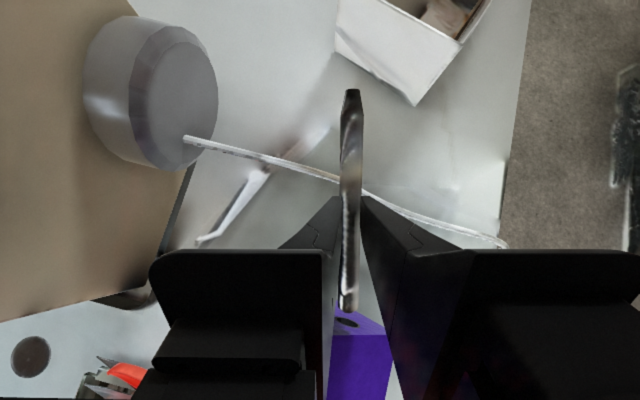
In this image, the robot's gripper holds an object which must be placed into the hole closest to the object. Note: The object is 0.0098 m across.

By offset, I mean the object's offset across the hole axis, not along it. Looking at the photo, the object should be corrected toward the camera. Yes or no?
No
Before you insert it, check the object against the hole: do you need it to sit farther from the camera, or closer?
Farther
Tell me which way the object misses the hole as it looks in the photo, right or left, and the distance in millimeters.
Left, 1.2 millimeters
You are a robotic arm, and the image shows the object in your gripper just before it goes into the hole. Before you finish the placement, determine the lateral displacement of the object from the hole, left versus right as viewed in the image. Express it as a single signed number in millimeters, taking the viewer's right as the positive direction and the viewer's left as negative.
-1.2 mm
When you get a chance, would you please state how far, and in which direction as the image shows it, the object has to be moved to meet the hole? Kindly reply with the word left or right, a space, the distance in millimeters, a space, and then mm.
right 1.2 mm
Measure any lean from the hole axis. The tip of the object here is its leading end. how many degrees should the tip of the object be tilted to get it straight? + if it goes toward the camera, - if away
+21°
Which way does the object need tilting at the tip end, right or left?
Left
